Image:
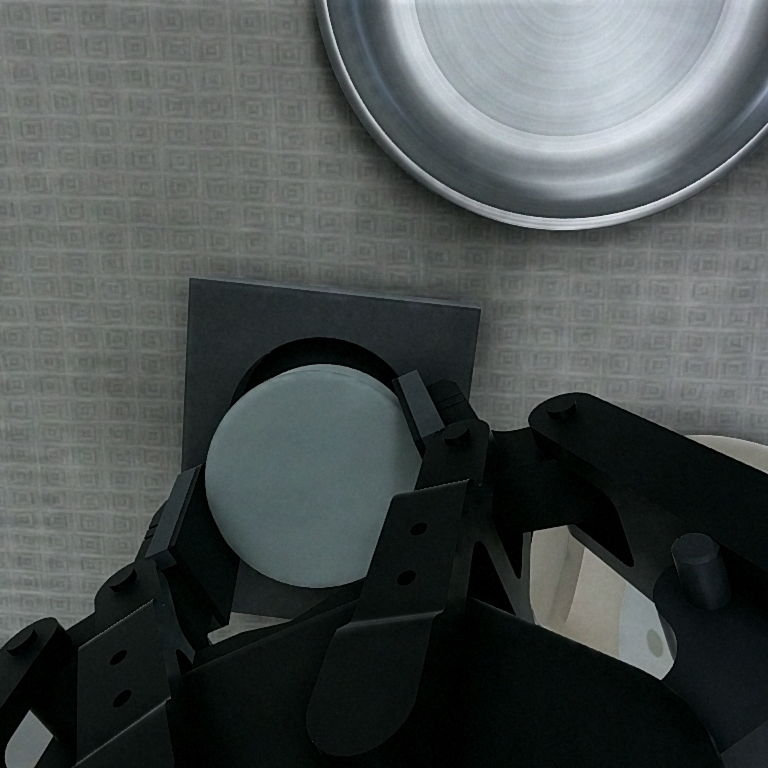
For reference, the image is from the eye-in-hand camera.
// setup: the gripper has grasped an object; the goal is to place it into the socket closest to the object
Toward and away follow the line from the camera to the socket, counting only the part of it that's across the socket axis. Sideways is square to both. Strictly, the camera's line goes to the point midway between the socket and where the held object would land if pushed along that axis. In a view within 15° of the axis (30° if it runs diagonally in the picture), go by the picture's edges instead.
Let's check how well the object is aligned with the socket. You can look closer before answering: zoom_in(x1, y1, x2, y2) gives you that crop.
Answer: zoom_in(180, 180, 560, 560)
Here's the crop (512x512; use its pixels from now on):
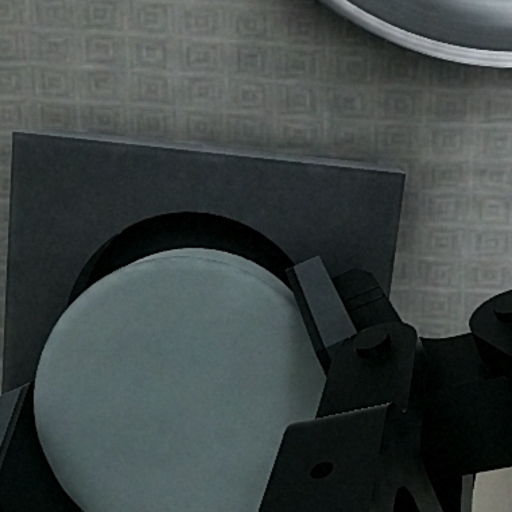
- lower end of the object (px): [195, 378]
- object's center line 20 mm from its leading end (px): [183, 403]
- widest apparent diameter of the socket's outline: 259 px
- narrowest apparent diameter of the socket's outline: 247 px
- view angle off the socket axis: 17°
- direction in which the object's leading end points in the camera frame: [0.01, -0.10, 1.00]
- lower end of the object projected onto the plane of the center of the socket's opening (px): [201, 365]
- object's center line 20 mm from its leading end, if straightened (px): [178, 413]
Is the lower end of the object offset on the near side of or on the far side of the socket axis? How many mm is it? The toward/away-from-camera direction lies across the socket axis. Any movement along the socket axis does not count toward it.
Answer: far side, 3.8 mm
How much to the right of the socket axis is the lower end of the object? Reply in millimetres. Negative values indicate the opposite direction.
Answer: 4.1
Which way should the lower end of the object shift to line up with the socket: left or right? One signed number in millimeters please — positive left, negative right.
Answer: 4.1
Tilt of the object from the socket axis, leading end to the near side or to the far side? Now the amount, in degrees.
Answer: far side, 6°
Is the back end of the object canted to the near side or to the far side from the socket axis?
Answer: near side
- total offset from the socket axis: 5.6 mm
